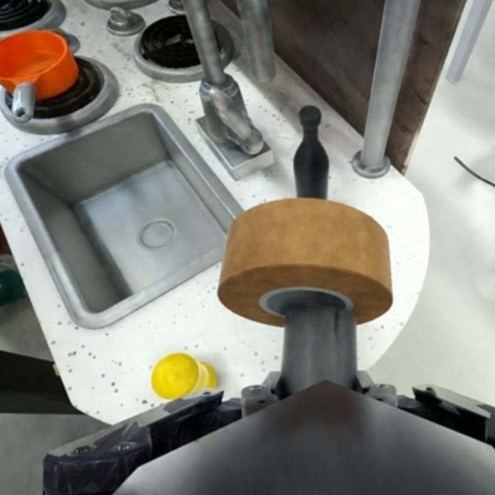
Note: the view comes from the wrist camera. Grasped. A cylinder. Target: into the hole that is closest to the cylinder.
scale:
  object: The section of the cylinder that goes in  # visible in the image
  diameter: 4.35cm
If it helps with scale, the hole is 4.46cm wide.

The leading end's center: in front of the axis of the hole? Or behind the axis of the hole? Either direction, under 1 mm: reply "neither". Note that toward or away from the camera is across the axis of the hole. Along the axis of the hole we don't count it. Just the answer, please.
Behind

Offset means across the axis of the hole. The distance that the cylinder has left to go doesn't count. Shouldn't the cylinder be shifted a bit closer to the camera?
Yes

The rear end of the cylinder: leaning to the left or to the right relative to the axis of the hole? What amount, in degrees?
0 degrees
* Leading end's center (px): [320, 318]
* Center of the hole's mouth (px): [306, 306]
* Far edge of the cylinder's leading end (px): [319, 328]
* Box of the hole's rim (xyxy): [266, 290, 346, 318]
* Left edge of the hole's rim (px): [266, 304]
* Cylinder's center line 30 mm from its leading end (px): [319, 367]
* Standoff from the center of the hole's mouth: 1 mm
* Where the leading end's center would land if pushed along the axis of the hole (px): [320, 315]
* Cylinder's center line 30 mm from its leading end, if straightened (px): [319, 368]
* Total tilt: 0 degrees
